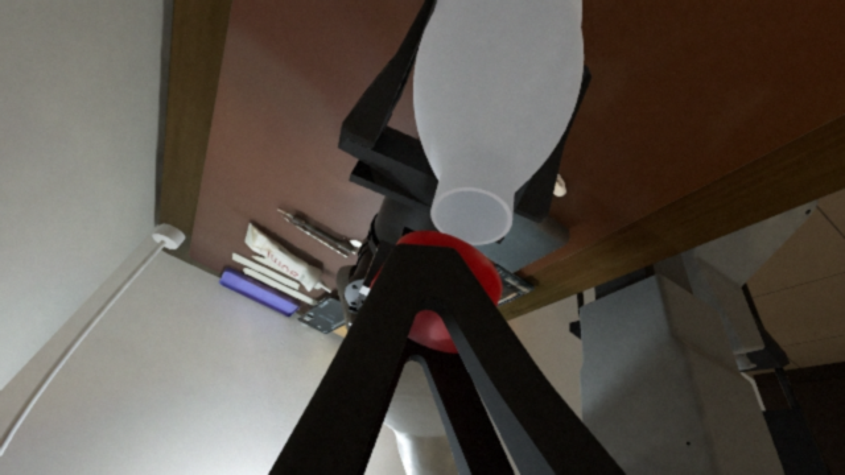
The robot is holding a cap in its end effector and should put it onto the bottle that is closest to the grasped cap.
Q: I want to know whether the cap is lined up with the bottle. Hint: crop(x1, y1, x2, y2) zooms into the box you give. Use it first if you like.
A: crop(310, 110, 550, 350)
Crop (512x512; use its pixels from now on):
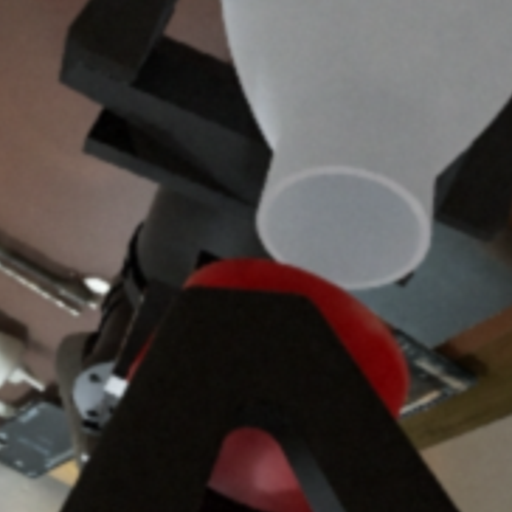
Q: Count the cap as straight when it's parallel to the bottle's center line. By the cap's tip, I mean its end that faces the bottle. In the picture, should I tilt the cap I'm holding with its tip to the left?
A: Yes
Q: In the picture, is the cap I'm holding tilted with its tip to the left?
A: No
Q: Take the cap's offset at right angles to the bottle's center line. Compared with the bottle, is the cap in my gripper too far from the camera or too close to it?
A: It's too far from the camera.
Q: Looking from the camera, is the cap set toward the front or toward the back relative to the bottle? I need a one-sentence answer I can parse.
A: It is set toward the back.
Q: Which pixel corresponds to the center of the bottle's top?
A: [341, 232]
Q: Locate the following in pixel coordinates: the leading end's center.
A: [290, 347]
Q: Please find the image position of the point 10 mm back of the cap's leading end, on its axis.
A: [258, 409]
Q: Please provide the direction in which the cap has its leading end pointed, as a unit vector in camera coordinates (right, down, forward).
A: [0.42, -0.67, 0.61]
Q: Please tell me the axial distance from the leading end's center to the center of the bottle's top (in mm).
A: 20
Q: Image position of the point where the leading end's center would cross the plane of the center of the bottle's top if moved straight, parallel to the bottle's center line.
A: [315, 233]
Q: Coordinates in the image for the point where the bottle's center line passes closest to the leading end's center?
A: [319, 348]
